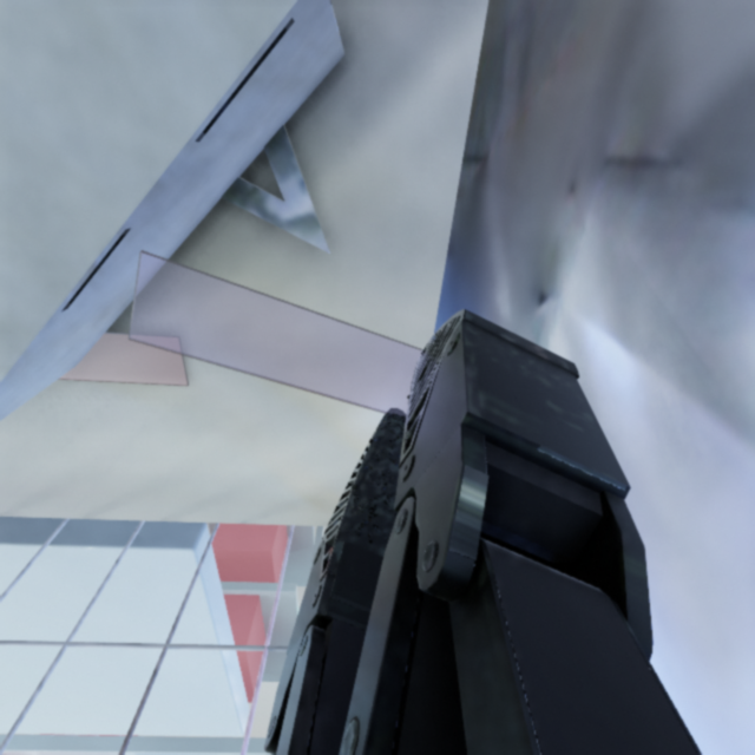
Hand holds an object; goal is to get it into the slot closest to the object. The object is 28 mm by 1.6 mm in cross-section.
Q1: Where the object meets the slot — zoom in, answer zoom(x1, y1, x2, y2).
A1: zoom(30, 90, 470, 530)
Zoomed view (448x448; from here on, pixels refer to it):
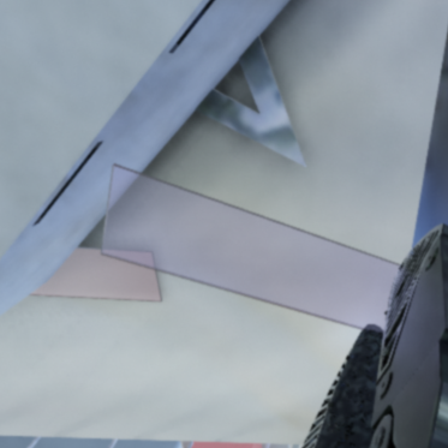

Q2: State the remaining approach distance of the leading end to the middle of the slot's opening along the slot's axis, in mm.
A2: 11 mm

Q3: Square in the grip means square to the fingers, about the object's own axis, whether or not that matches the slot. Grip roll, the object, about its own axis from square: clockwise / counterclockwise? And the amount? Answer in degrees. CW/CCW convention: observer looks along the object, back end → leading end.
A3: Clockwise, 4 degrees

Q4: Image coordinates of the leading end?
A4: (107, 211)

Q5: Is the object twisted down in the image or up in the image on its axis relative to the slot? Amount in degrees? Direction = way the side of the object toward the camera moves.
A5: 0 degrees

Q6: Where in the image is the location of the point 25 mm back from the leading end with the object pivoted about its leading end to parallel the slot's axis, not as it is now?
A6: (181, 271)

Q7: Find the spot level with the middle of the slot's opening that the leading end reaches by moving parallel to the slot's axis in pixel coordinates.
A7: (69, 180)

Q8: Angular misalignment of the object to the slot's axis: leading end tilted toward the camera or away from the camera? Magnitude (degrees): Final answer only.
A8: Away, 9 degrees

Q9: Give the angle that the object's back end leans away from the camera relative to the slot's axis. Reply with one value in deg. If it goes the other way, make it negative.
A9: -9

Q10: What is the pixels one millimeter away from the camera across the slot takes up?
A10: 1.0

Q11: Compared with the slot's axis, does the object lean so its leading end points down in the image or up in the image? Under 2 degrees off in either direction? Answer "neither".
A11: Down

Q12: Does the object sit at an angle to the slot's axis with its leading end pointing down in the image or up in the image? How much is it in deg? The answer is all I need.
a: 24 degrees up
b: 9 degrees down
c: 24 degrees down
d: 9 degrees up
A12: c

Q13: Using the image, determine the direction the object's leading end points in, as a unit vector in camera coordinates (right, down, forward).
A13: [-0.91, -0.29, -0.30]

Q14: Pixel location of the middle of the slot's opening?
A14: (66, 185)

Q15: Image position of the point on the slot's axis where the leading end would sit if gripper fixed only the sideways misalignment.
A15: (104, 215)

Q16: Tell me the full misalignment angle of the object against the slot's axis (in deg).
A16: 26 degrees
